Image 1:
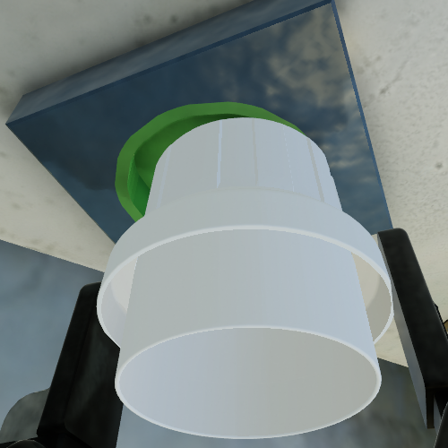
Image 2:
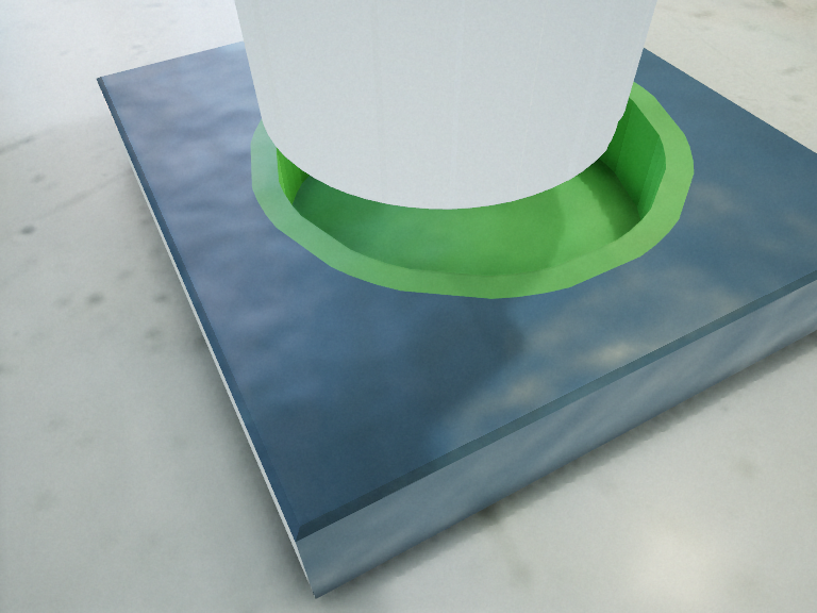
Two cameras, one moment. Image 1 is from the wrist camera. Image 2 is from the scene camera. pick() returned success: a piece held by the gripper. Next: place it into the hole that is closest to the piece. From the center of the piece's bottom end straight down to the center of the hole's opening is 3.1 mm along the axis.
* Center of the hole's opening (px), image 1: (219, 188)
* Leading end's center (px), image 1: (242, 187)
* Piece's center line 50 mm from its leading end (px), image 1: (246, 330)
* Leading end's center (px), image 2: (440, 98)
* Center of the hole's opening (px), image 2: (467, 139)
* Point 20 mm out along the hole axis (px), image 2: (473, 15)
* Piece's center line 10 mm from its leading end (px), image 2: (441, 39)
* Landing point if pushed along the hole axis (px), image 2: (439, 114)
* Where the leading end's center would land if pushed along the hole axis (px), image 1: (242, 181)
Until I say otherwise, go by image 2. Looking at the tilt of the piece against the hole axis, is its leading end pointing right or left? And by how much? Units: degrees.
Left, 0.3°
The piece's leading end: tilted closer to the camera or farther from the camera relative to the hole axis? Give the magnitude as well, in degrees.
Farther, 0.8°
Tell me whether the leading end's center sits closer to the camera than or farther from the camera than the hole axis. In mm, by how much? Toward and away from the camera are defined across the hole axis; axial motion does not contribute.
Farther, 6.9 mm
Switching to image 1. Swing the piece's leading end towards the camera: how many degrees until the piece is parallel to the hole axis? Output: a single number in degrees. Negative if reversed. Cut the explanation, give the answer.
-0.1
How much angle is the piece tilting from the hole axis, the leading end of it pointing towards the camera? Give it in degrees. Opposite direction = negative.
0.1
